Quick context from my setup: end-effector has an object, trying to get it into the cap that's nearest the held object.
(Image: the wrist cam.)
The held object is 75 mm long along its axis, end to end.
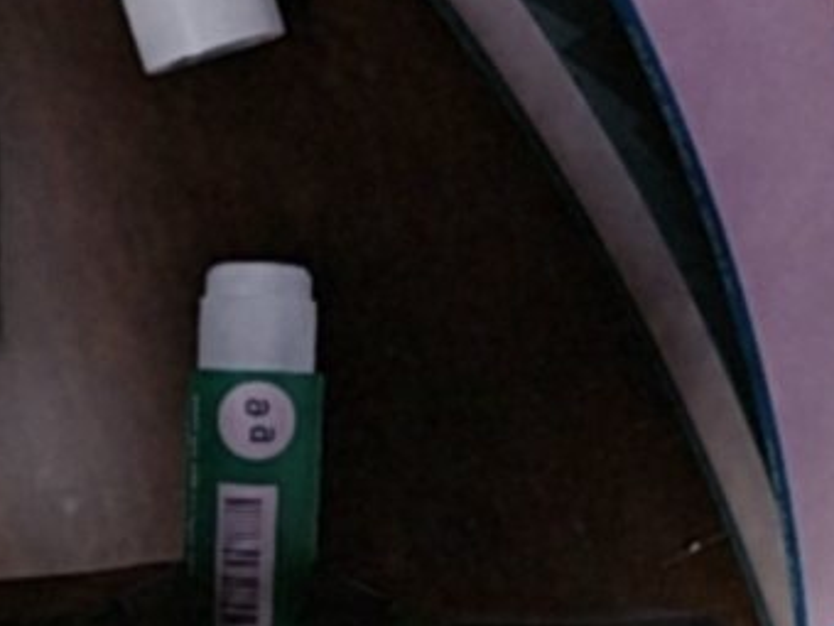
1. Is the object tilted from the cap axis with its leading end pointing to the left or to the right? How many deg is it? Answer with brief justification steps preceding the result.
Leading end at (259, 269)
50 mm back along its center line: (246, 614)
If it were straight, that would be at (342, 552)
The difference has a component of 99.6 px to the left
At about 6.35 px/mm, that's 99.6 / 6.35 = 15.7 mm
Its back end leans asin(15.7 / 50) = 18° that way, so its leading end points to the right
Final answer: 18° right
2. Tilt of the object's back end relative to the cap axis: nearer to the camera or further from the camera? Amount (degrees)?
22° nearer
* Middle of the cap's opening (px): (215, 53)
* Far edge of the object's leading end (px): (256, 276)
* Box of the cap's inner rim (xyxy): [157, 35, 275, 71]
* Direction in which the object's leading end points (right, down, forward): [0.04, -1.00, -0.03]
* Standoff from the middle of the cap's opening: 31.0 mm
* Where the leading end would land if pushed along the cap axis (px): (193, 60)
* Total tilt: 28°
